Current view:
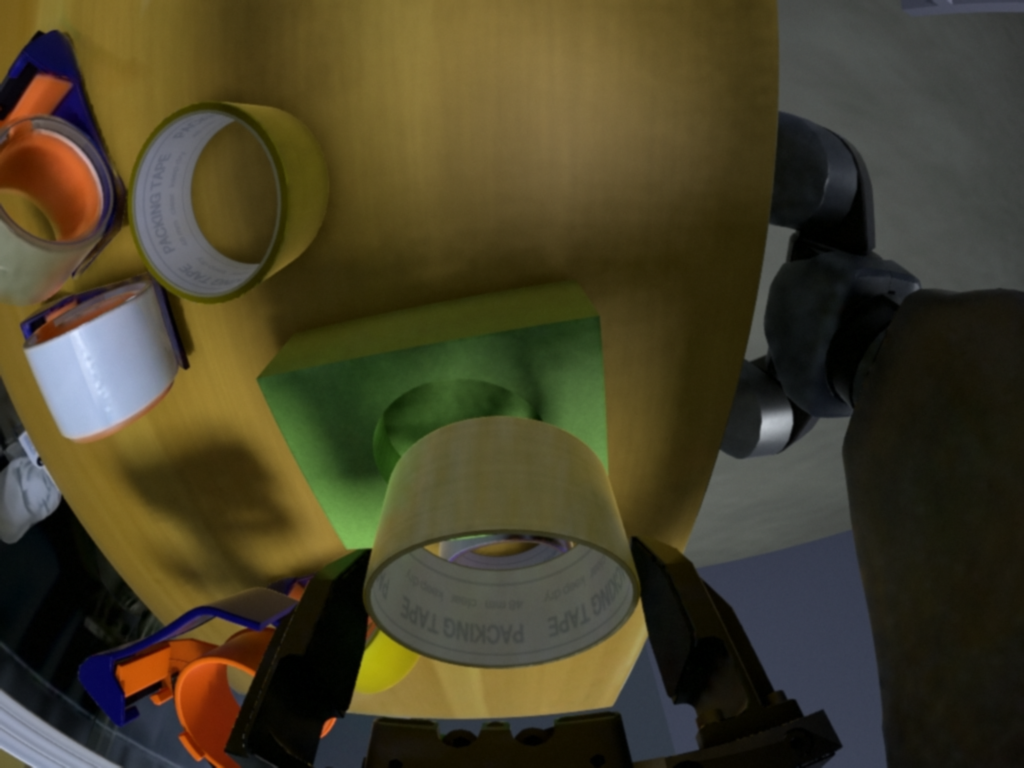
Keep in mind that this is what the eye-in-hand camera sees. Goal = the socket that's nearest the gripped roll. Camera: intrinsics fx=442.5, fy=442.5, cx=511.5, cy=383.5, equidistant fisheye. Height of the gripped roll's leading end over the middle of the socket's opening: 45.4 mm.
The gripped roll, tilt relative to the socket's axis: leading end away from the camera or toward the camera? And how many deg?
0°

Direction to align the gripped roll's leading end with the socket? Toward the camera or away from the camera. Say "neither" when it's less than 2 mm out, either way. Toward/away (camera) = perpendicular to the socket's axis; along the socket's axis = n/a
Away

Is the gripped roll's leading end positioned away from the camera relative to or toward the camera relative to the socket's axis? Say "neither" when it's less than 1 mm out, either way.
Toward

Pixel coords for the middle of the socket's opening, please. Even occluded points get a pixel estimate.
(461, 456)

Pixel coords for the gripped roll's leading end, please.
(499, 507)

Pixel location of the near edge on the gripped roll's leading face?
(503, 415)

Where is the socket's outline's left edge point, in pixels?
(373, 454)

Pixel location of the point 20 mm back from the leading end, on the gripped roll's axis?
(500, 551)

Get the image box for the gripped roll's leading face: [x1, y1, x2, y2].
[387, 415, 610, 572]

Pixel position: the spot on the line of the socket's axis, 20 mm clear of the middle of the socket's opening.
(459, 486)

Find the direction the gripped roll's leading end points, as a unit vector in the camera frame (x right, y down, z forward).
[-0.04, -0.50, 0.87]

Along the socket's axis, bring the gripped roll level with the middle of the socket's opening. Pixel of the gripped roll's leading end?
(495, 433)

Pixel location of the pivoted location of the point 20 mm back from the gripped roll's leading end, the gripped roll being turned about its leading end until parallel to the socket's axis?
(501, 551)

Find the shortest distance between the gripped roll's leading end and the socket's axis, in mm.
21 mm
